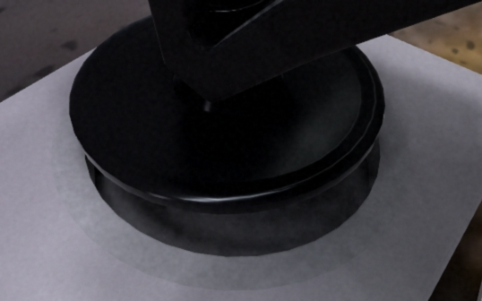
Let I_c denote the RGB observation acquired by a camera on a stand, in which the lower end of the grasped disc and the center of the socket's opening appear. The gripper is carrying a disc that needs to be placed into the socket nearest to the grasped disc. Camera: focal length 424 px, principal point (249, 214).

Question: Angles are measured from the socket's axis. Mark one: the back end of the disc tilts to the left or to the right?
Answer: left

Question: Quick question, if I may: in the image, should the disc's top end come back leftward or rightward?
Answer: It should come back 2.1° rightward.

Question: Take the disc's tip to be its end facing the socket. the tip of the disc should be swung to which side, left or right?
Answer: left

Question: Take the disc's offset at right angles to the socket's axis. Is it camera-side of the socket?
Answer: No.

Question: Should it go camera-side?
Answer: Yes.

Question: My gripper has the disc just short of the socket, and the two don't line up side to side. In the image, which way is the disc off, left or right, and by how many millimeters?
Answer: Left, 1.8 mm

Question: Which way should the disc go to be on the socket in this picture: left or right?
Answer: right
